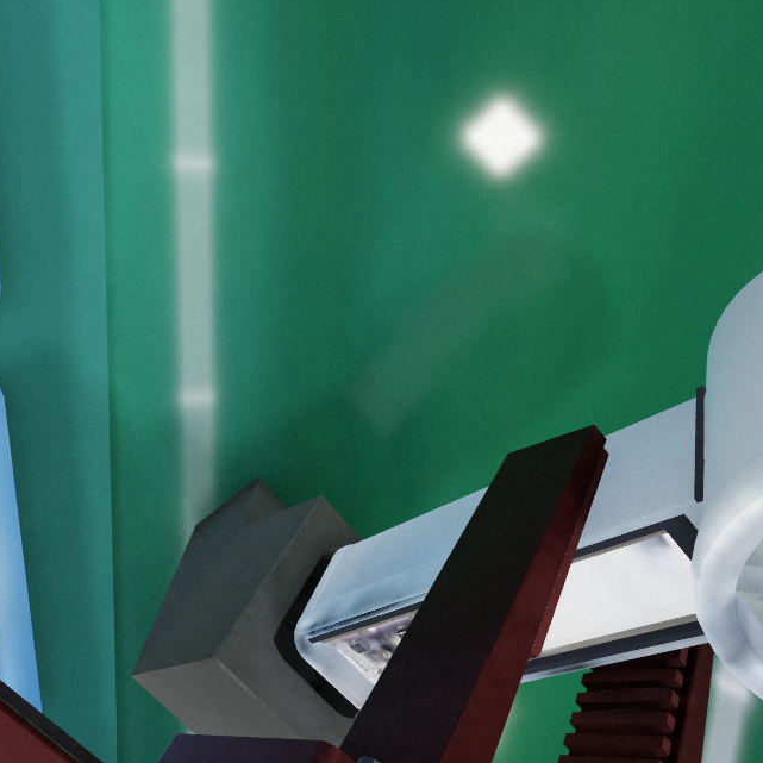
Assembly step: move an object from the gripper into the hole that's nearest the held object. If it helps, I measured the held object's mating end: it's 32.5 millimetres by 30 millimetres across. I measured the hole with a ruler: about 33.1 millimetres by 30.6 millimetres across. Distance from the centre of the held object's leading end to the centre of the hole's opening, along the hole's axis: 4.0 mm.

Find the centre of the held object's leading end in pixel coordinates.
(355, 626)
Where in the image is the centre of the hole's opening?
(341, 628)
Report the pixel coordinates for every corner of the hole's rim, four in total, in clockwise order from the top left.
(332, 538), (403, 615), (351, 726), (267, 643)
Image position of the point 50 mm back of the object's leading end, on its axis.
(509, 575)
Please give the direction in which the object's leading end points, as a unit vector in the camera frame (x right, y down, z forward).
[-0.70, 0.43, 0.57]
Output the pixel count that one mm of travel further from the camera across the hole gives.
3.1
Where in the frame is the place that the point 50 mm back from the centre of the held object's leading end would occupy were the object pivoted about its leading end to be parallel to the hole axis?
(511, 592)
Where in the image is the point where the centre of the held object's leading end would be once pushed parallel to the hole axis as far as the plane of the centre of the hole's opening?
(344, 628)
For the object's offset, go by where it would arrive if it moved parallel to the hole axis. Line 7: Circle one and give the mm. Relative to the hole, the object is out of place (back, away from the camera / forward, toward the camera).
Back, away from the camera, 1 mm
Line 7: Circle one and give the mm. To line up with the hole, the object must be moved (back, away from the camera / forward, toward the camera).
Forward, toward the camera, 1 mm
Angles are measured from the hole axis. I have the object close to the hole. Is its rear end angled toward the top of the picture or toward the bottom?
Top
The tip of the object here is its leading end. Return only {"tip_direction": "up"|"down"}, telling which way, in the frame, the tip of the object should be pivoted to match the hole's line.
{"tip_direction": "up"}
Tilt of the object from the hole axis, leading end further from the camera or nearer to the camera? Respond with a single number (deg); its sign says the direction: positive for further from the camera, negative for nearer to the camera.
-1
